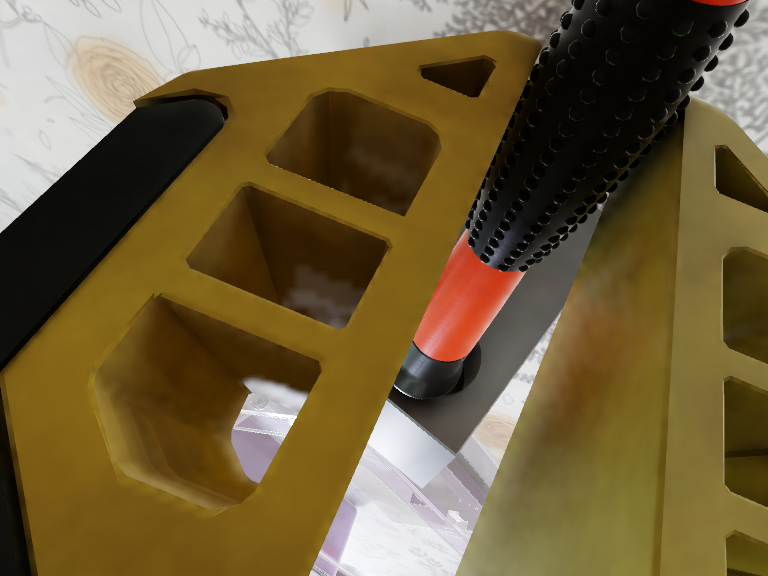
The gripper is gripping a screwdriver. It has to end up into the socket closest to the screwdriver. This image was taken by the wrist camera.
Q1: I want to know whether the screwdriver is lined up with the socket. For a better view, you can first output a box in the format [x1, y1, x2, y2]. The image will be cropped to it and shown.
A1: [200, 140, 560, 500]
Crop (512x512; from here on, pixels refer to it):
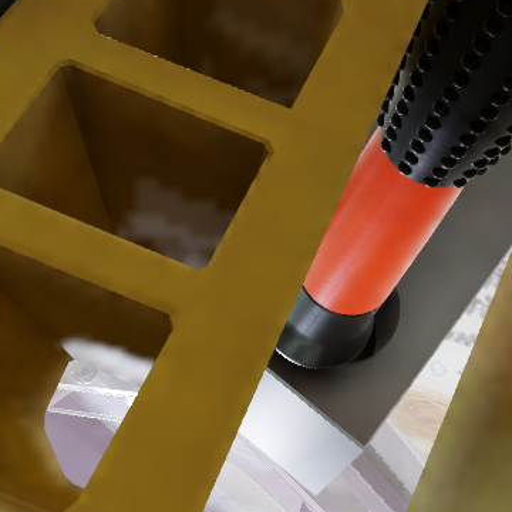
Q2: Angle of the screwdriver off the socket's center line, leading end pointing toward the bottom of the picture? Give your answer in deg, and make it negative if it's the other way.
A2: -3
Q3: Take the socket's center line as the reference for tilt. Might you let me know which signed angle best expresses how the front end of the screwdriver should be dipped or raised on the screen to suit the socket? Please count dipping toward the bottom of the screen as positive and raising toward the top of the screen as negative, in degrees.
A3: +3°
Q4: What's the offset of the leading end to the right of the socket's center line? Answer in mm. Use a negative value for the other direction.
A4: -3.3
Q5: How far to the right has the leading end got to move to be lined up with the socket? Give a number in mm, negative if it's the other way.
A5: 3.3
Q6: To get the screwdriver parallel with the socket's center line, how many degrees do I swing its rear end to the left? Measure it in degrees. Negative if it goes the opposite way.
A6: -1
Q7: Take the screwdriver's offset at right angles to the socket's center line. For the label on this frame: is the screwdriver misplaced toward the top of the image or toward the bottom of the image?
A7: Bottom
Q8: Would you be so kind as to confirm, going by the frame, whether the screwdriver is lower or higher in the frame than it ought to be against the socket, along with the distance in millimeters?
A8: Lower, 3.6 mm
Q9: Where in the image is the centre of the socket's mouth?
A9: (333, 298)
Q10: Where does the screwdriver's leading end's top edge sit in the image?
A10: (313, 263)
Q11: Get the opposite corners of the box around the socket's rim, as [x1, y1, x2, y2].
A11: [266, 236, 400, 363]
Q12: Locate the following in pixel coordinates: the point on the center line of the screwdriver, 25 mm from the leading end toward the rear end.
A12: (363, 241)
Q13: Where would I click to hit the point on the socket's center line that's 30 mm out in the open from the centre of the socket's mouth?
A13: (401, 192)
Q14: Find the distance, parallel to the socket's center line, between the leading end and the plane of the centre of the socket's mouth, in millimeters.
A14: 1.4 mm
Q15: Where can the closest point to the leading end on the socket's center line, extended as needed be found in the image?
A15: (336, 294)
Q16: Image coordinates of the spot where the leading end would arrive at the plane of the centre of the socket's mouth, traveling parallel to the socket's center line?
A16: (311, 320)
